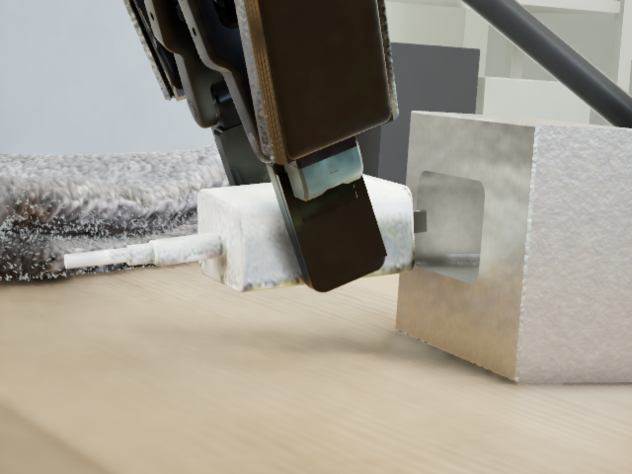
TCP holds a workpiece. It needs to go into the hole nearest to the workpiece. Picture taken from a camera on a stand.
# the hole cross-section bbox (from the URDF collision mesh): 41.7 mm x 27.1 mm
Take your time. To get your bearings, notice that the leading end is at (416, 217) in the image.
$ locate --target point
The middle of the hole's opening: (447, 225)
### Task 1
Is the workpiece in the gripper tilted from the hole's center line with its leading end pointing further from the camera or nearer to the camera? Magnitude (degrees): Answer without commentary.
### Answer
Nearer, 1.0 deg
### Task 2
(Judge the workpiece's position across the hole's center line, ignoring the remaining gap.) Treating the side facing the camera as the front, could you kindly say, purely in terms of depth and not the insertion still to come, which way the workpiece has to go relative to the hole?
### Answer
Toward the front
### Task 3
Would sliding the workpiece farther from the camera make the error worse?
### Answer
Yes
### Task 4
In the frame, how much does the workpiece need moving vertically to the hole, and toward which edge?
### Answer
1.8 mm, toward the bottom edge
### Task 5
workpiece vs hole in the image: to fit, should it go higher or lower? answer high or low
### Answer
low
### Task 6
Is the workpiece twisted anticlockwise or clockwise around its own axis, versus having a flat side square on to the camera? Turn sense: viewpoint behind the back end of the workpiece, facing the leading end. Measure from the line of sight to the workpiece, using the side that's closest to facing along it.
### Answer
Clockwise
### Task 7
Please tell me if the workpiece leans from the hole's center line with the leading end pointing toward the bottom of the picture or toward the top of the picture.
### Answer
Up
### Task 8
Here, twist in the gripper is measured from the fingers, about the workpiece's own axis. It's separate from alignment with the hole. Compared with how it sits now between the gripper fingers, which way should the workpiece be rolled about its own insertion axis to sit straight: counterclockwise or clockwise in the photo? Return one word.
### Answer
clockwise
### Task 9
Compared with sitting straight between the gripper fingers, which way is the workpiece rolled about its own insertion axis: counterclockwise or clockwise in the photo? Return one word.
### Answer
counterclockwise
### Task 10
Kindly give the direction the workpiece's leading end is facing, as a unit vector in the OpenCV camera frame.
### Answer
[0.94, -0.10, 0.33]
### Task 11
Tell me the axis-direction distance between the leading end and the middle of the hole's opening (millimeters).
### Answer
4.9 mm
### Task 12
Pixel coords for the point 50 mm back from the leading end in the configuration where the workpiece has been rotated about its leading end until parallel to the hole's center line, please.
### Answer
(242, 211)
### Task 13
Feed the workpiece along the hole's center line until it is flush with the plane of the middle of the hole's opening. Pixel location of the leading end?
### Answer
(432, 218)
